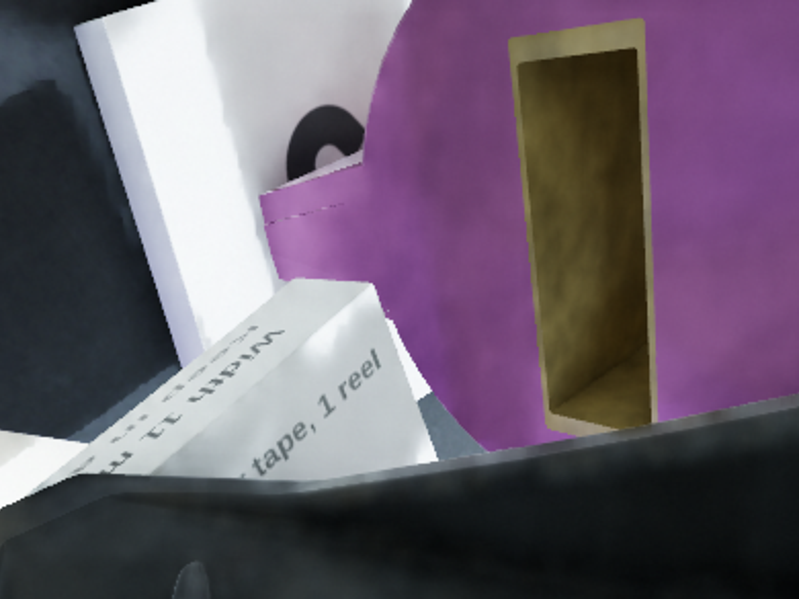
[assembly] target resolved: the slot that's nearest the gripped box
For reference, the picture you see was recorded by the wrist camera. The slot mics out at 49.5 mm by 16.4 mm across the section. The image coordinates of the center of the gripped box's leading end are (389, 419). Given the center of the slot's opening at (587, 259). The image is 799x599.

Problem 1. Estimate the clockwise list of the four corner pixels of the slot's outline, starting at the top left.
(515, 63), (639, 45), (652, 437), (549, 414)

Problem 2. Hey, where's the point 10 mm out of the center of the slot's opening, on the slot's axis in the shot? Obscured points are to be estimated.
(540, 289)

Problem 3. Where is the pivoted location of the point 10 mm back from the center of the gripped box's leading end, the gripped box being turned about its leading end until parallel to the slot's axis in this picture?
(341, 450)

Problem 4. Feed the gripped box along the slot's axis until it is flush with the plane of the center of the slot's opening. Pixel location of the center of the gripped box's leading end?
(477, 362)

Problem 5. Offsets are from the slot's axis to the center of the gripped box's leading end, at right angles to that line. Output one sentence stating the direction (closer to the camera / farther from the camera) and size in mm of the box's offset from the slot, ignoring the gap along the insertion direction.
The box is 28 mm farther from the camera.

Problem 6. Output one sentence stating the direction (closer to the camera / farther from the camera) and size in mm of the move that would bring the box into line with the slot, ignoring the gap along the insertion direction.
Move it 28 mm closer to the camera.

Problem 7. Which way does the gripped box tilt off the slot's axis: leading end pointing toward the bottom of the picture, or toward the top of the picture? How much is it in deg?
Up, 10 degrees
